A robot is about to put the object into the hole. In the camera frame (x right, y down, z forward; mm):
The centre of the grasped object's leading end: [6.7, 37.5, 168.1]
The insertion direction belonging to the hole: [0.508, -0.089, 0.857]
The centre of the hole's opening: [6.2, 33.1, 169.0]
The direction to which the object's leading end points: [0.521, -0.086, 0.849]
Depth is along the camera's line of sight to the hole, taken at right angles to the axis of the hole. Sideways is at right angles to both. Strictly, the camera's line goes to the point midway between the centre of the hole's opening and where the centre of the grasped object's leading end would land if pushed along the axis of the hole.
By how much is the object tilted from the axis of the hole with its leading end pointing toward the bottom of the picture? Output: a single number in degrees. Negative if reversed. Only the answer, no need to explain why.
1
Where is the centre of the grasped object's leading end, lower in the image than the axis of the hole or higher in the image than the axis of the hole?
Lower
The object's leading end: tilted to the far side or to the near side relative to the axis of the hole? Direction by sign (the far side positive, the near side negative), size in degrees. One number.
-1
